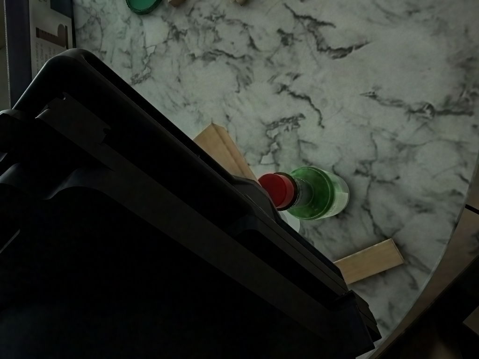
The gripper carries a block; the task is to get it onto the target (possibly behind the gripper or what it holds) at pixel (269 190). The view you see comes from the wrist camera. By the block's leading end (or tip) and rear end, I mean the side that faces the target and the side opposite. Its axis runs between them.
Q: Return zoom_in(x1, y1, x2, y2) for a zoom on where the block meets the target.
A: zoom_in(120, 110, 320, 310)
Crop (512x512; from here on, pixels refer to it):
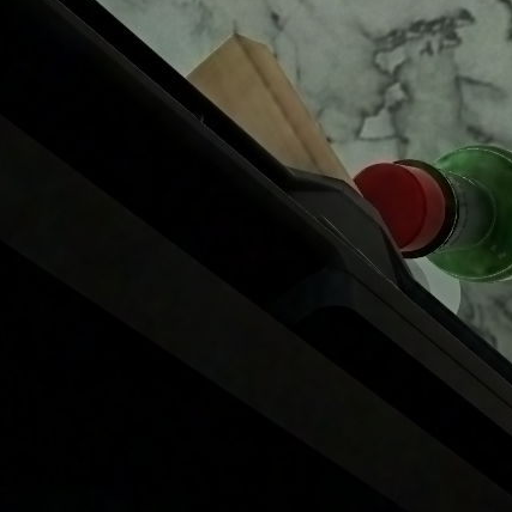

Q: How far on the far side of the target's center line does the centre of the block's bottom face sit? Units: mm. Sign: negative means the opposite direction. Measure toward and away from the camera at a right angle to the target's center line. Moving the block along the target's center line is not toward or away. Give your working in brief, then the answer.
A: Leading end at [307, 204], target at [382, 207]
Gap along the axis ≈ 26.0 mm
Pushed straight on, it lands at [354, 207]
Its miss has a component of 28.4 px farther from the camera
Scale that way ≈ 3.64 px/mm
Offset = 28.4 / 3.64 = 7.8 mm
Answer: 7.8

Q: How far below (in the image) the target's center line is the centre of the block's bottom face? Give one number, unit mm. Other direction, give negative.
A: 0.5

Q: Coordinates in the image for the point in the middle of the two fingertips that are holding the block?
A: [303, 236]
